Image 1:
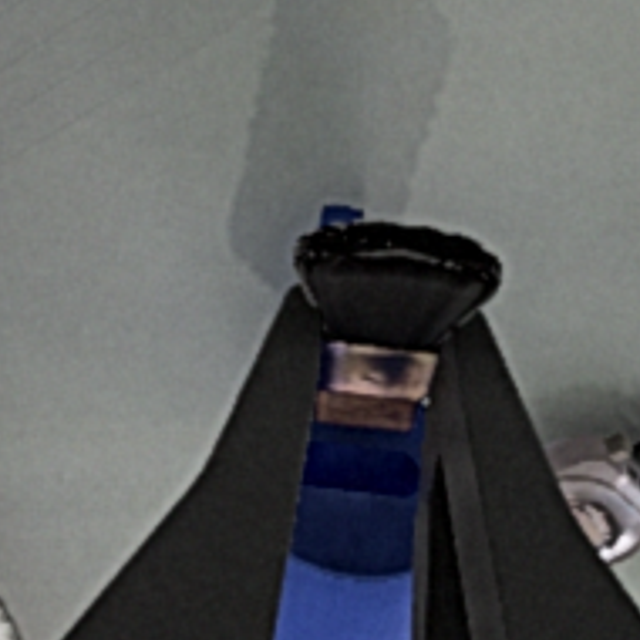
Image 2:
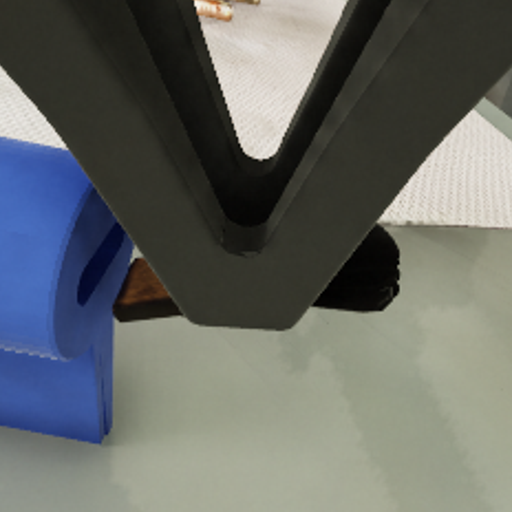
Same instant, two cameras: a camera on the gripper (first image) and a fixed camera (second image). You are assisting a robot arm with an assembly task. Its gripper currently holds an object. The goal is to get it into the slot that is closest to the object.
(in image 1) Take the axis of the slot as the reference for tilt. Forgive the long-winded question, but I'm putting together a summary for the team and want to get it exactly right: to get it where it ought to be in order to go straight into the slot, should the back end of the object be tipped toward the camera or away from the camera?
Away
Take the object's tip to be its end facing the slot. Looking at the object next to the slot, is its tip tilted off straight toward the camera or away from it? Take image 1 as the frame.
Its tip is tilted off away from the camera.
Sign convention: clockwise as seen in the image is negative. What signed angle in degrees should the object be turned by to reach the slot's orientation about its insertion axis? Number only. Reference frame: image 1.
3
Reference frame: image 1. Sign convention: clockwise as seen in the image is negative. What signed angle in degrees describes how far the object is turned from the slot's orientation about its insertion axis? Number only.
-3
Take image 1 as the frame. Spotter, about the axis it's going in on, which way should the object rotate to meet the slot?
Counterclockwise
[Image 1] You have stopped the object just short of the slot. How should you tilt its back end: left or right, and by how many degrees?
Right, 2°
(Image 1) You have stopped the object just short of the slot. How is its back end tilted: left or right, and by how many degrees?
Left, 2°
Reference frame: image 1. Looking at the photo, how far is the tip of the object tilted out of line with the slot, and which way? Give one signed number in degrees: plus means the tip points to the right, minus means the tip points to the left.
2°
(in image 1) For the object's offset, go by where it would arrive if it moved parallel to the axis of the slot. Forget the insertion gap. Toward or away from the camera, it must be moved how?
Toward the camera
